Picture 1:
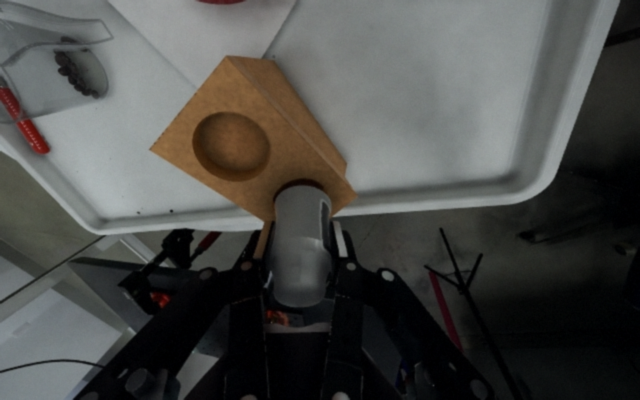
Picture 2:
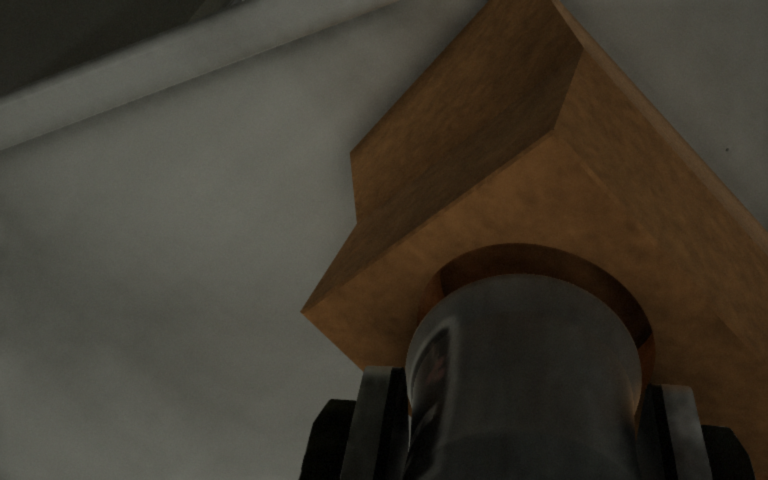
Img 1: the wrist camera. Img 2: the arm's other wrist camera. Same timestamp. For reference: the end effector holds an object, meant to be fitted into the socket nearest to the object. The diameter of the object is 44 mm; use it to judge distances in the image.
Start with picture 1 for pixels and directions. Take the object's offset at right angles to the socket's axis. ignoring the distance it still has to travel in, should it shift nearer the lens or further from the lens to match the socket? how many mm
further from the lens, 2.1 mm
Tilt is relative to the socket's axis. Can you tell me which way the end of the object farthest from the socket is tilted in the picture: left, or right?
Left
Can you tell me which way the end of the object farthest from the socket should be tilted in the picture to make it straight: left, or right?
Right
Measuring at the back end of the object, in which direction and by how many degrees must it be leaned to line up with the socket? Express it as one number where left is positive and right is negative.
-12.6°
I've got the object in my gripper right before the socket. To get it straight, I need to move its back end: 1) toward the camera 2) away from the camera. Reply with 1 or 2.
1
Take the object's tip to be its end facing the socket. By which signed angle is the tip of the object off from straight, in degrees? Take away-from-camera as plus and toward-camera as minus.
-7.3°
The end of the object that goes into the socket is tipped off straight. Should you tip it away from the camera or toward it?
away
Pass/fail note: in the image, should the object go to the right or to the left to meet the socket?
To the left
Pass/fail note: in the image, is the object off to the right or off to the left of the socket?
Off to the right
